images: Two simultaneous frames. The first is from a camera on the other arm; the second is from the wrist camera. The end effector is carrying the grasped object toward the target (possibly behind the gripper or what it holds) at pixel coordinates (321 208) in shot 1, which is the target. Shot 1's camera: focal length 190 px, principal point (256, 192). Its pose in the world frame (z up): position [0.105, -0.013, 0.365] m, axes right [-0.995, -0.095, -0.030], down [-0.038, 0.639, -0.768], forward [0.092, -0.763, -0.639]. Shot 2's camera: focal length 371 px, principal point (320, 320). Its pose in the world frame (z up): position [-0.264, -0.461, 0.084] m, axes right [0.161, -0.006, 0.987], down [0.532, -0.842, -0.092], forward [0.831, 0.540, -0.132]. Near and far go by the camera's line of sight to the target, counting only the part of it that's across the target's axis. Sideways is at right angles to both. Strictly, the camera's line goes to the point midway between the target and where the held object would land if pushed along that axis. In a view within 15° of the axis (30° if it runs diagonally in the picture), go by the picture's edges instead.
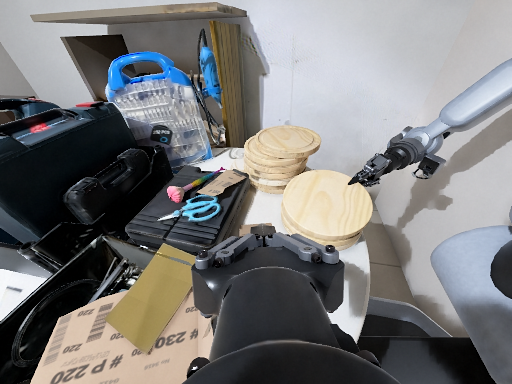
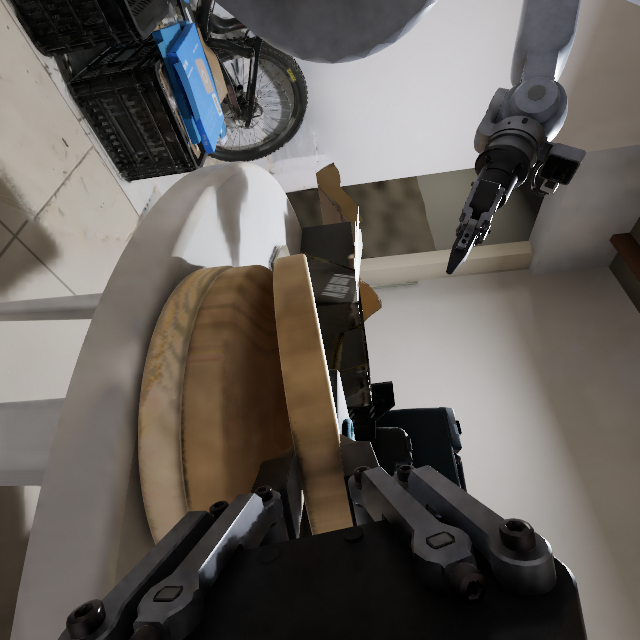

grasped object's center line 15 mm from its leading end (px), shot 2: (327, 403)
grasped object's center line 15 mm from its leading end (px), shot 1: (325, 198)
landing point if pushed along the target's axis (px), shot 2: (278, 409)
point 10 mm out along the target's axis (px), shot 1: (321, 205)
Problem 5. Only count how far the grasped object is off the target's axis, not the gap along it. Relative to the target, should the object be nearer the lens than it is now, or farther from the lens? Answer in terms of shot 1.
Nearer
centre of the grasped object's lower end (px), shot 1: (324, 202)
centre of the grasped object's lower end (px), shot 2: (306, 407)
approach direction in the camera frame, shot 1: [0.03, 0.77, 0.64]
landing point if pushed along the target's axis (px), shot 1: (322, 208)
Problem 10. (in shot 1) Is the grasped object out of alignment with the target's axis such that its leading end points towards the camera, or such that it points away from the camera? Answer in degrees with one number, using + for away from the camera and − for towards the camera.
9
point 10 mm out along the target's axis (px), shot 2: (293, 409)
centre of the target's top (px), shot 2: (280, 410)
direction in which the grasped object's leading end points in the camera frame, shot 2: [-0.98, 0.19, 0.00]
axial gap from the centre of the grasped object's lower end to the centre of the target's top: 19.5 mm
